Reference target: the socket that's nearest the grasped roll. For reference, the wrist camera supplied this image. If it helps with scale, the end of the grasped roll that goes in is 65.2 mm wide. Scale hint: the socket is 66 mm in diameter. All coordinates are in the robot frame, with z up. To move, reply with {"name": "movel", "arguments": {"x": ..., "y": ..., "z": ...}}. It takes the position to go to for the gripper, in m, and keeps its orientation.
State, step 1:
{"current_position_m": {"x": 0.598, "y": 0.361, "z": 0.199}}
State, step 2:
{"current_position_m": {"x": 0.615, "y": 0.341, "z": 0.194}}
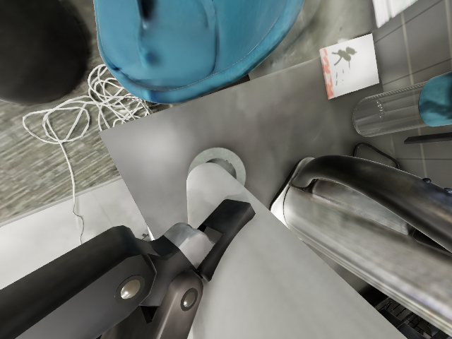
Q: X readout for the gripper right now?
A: 0.615
